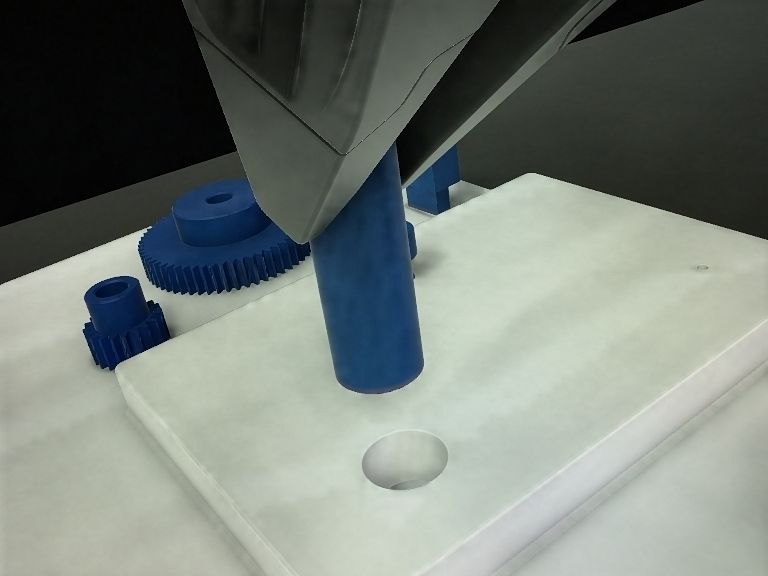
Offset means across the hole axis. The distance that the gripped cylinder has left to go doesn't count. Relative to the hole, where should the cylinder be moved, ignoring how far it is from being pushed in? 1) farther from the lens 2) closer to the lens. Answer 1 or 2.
1

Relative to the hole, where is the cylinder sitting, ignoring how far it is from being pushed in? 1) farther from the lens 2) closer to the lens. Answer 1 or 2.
2

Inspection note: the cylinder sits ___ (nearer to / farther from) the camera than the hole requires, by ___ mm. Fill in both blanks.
Nearer to, 1.1 mm

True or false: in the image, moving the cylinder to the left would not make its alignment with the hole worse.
False
